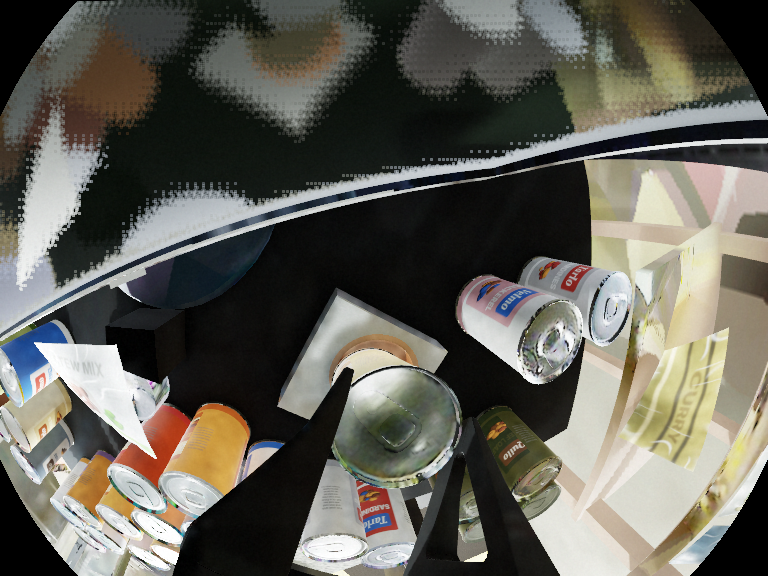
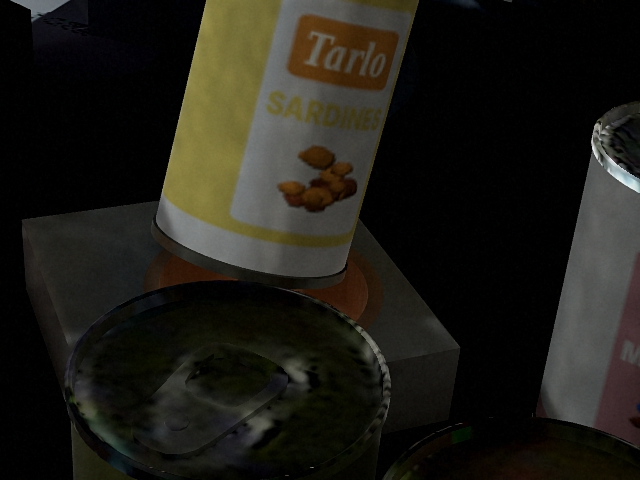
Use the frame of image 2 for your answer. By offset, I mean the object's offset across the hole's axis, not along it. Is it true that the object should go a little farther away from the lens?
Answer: No
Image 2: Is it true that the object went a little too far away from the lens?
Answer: Yes
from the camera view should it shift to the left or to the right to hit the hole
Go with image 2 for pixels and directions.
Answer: to the right
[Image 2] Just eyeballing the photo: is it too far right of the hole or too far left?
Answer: It's too far left.
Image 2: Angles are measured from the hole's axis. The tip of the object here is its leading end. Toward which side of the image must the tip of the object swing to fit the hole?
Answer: Right
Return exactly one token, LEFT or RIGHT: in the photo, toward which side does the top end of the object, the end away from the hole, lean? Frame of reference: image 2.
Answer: RIGHT
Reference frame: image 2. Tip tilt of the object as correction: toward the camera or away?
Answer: As correction, the tip should be tilted 15.8° away from the camera.
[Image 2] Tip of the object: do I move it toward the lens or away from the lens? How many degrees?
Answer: Away from the lens, 15.8°
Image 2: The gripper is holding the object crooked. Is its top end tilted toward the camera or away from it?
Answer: away
